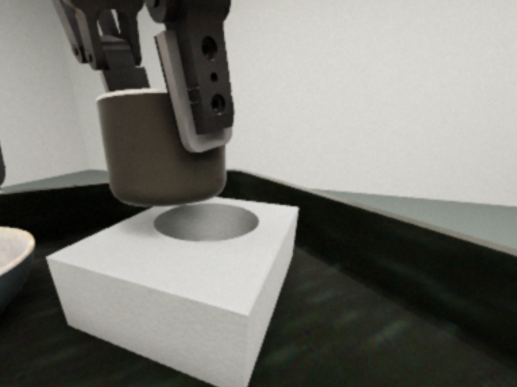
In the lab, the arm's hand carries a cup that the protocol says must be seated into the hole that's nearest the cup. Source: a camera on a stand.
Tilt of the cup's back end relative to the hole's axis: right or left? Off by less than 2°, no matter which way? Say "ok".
ok
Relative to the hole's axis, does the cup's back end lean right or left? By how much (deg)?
left, 1°
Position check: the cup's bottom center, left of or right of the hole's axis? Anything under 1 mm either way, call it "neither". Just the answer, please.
left
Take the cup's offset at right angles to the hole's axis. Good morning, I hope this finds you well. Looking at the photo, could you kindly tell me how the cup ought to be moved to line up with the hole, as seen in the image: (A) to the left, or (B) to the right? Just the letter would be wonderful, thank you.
B
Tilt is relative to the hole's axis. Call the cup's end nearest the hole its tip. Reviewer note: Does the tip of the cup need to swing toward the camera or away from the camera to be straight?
The tip needs to swing 4° away from the camera.
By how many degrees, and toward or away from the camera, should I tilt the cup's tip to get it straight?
4 degrees, away from the camera.
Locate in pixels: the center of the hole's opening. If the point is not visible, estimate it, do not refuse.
(207, 218)
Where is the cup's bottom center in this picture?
(171, 195)
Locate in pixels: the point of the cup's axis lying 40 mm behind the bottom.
(162, 110)
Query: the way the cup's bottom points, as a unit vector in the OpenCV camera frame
[0.03, 0.94, 0.35]
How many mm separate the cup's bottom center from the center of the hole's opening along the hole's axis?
14 mm
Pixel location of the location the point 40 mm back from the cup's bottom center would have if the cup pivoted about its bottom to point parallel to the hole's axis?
(164, 110)
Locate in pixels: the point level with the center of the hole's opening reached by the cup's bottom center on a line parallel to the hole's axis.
(173, 221)
